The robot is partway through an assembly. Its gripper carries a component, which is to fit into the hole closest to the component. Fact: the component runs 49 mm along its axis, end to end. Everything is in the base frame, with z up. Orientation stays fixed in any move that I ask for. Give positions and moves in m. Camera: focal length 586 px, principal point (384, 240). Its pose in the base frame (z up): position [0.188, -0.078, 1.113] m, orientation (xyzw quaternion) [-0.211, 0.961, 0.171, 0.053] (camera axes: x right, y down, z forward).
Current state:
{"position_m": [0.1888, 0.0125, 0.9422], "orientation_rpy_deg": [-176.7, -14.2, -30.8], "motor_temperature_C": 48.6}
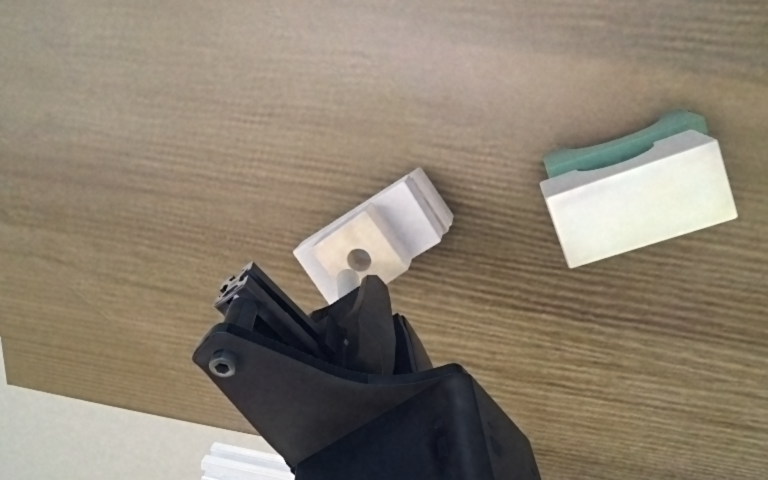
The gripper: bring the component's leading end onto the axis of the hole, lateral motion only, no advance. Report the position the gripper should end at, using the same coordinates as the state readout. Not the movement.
[0.1886, 0.0104, 0.9422]
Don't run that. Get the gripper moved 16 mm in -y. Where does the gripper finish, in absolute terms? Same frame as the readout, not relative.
[0.1888, -0.0035, 0.9422]
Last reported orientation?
[-176.7, -14.2, -30.8]
